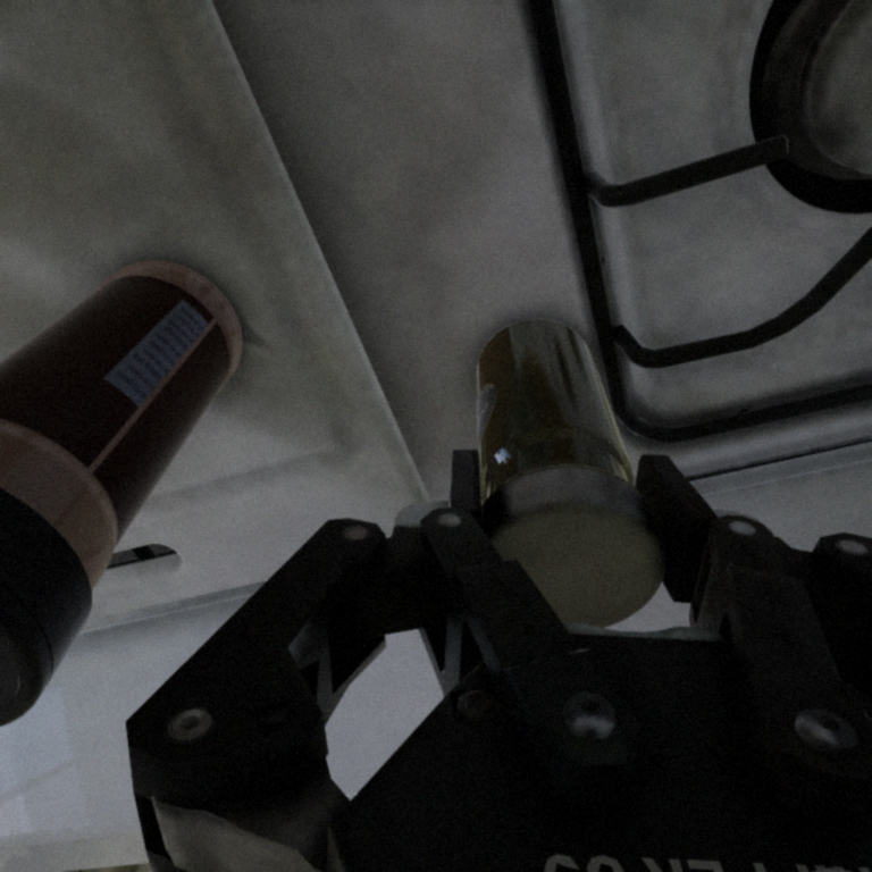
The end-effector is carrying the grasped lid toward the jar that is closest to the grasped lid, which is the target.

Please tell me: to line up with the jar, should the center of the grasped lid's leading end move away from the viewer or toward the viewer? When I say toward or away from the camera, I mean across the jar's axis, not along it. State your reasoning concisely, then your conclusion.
Leading end at [562, 534], jar at [560, 518]
Gap along the axis ≈ 11.1 mm
Pushed straight on, it lands at [557, 506]
Its miss has a component of 12.6 px toward the viewer
Scale that way ≈ 2.73 px/mm
Offset = 12.6 / 2.73 = 4.6 mm
Answer: away

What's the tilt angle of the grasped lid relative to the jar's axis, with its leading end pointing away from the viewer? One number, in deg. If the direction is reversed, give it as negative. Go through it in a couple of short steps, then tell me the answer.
If it were straight, the grasped lid would be seen about 44° from end-on
It's seen about 43° from end-on
Its rear end leans 44 - 43 = 1° toward the viewer, so its leading end points away from the viewer
Answer: +1

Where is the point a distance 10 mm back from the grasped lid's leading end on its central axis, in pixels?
[566, 563]

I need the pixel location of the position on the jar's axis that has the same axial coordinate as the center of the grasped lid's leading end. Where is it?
[565, 547]

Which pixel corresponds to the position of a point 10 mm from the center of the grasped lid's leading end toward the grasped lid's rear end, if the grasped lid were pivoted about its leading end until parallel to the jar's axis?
[567, 563]
